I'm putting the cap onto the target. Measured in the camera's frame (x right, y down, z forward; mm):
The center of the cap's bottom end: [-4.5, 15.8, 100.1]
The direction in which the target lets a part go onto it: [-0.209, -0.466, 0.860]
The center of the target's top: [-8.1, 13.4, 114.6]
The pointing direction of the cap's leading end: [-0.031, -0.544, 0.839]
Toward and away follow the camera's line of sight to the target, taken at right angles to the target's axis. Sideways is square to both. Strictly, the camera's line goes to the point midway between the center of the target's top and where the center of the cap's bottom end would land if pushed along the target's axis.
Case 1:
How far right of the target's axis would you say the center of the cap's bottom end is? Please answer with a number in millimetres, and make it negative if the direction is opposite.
1
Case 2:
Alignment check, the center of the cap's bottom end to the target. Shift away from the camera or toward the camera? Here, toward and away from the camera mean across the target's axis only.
away
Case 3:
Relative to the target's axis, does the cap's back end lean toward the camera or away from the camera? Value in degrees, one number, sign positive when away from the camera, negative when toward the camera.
3
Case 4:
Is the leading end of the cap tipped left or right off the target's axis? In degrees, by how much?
right, 11°
